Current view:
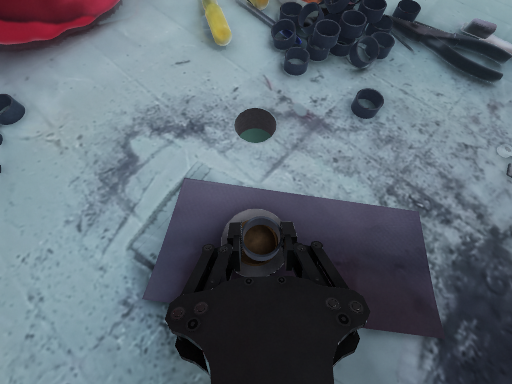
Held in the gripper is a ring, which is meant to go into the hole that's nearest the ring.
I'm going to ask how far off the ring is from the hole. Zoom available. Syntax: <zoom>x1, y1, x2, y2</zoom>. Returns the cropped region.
<zoom>220, 200, 320, 300</zoom>
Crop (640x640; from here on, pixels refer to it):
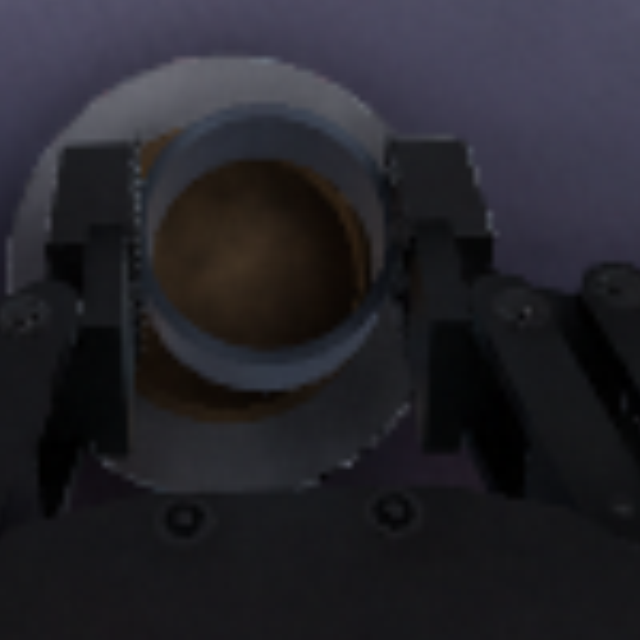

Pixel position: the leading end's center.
(262, 263)

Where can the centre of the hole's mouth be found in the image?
(227, 266)

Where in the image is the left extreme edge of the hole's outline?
(91, 266)

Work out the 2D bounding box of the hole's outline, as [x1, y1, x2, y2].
[91, 133, 362, 408]

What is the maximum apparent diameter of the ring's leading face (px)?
250

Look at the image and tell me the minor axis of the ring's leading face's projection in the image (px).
243

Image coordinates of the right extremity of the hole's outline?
(363, 266)

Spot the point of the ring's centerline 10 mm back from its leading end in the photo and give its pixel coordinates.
(264, 239)

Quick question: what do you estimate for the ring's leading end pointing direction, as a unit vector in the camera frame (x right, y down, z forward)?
[-0.01, 0.46, 0.89]

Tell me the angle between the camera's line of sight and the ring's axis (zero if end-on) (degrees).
15.3

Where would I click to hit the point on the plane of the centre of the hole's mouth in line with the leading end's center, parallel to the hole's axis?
(261, 268)

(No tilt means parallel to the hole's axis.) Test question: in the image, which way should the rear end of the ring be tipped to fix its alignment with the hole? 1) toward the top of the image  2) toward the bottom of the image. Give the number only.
2

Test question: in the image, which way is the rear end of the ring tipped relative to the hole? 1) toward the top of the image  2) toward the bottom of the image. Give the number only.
1

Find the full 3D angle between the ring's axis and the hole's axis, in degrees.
6.2

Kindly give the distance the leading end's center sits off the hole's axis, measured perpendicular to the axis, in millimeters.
4
